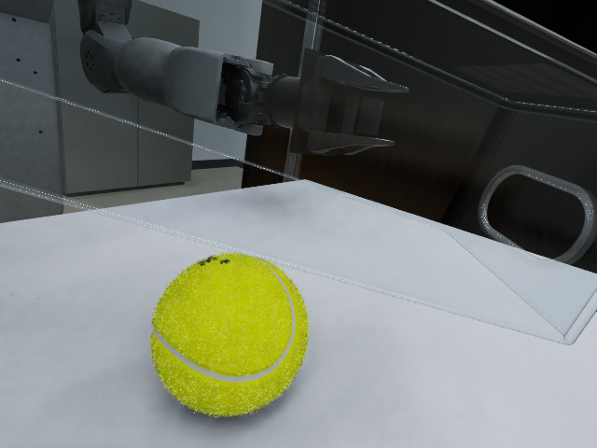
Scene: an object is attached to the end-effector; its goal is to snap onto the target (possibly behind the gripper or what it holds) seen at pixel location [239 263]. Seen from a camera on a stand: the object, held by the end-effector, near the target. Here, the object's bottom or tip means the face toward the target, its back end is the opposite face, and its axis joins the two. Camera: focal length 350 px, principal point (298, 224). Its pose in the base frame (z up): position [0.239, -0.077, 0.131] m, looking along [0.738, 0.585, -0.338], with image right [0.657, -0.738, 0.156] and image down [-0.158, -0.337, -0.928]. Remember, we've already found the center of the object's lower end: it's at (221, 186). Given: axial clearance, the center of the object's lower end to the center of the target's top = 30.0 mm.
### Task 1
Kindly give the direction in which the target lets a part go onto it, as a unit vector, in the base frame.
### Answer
[0.00, 0.00, -1.00]
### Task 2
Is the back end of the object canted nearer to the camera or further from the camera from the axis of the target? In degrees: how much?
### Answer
3° nearer
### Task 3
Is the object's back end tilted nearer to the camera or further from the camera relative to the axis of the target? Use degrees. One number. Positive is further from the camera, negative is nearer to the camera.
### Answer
-3
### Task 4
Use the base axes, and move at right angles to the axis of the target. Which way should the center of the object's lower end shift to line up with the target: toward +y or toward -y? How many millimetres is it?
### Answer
8.9 mm -y
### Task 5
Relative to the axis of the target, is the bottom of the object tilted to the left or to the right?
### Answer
left
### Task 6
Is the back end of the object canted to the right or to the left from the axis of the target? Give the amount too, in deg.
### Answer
11° right
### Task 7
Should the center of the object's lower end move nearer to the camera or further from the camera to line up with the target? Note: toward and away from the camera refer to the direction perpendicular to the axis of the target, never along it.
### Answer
nearer
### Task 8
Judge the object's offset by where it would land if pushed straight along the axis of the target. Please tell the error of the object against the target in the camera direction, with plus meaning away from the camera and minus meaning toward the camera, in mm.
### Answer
+3.4 mm
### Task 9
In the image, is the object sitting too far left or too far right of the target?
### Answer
Left
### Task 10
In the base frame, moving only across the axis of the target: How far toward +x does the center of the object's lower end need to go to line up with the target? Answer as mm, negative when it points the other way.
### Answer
5.3
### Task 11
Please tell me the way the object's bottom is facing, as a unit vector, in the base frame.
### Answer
[-0.11, 0.16, -0.98]
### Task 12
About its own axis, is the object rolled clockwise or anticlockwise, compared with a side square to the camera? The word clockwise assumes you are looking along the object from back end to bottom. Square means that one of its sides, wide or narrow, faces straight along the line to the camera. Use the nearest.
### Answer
clockwise
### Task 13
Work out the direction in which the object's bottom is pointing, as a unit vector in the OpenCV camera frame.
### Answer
[-0.35, 0.87, 0.34]
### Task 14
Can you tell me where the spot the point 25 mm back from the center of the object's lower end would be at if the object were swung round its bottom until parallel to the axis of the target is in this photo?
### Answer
(226, 118)
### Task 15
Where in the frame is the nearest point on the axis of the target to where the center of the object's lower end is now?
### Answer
(247, 191)
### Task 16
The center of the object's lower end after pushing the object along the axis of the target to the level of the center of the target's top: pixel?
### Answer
(214, 257)
